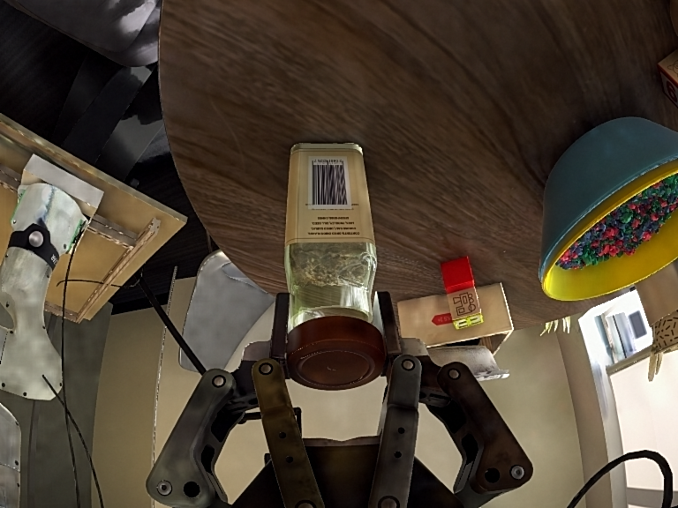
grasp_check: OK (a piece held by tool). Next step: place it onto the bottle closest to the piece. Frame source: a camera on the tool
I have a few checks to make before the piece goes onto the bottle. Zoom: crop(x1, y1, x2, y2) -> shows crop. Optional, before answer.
crop(260, 240, 440, 420)
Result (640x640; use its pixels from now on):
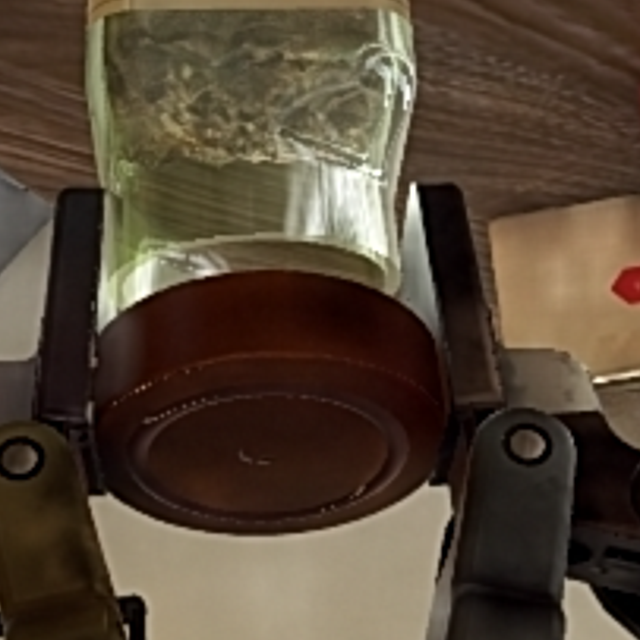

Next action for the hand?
Swing the piece's back end 18 deg away from the viewer, pivoting on its leading end. Then push it straight on.

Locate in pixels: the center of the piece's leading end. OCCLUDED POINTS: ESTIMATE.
(263, 378)

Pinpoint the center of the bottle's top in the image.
(254, 290)

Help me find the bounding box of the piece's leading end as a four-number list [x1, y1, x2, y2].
[86, 269, 439, 463]

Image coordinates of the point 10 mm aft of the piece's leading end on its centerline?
(267, 444)

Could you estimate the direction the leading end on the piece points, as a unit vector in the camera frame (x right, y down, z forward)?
[-0.05, -0.65, 0.76]

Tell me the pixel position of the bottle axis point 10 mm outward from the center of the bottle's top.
(258, 362)

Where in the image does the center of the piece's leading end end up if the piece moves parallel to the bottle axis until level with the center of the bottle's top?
(259, 290)

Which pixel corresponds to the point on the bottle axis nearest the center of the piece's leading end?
(258, 377)
